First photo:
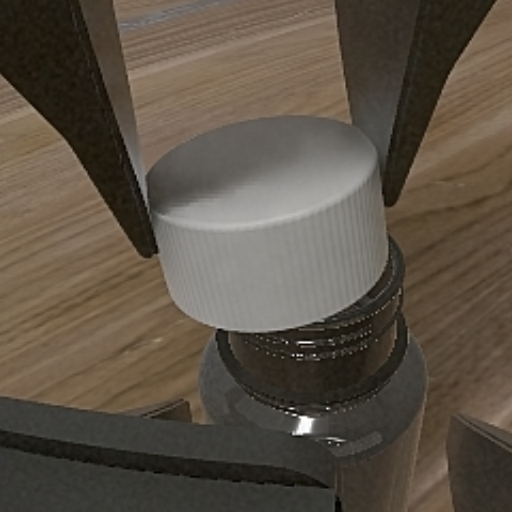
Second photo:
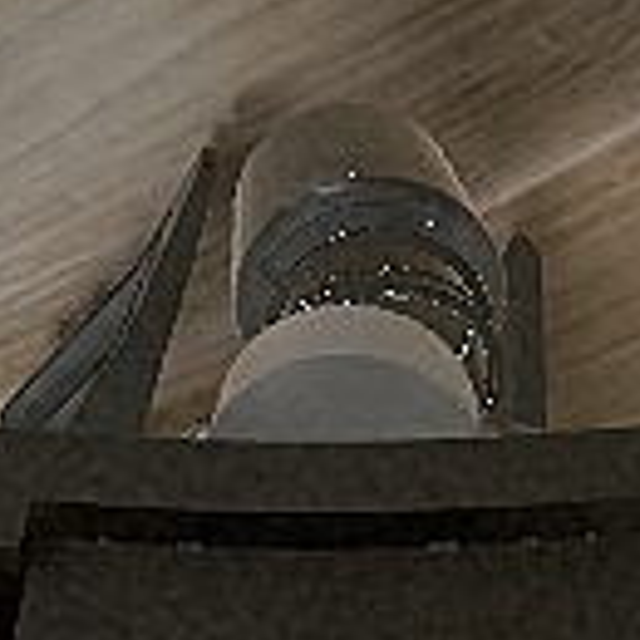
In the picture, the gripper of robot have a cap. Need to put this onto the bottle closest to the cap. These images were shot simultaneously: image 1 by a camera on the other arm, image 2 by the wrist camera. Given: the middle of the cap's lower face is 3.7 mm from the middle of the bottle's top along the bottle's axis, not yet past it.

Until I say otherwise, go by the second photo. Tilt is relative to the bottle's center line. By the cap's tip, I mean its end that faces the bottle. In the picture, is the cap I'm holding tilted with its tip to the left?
No

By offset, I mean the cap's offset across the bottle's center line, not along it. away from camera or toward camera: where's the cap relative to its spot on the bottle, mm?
away from camera, 2 mm

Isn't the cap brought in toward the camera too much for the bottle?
No

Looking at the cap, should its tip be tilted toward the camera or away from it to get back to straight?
toward
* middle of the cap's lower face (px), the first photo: (276, 260)
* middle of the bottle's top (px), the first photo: (311, 258)
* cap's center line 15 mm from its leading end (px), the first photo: (261, 181)
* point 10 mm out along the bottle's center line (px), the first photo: (311, 211)
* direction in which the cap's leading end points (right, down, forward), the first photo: [0.10, 0.90, 0.43]
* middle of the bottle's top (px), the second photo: (393, 386)
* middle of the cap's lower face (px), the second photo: (347, 421)
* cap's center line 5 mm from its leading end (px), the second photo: (346, 435)
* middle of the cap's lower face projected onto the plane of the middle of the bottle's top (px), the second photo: (345, 408)
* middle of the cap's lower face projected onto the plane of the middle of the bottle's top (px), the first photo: (277, 277)

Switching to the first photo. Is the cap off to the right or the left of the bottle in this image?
The left

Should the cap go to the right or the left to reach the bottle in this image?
The right
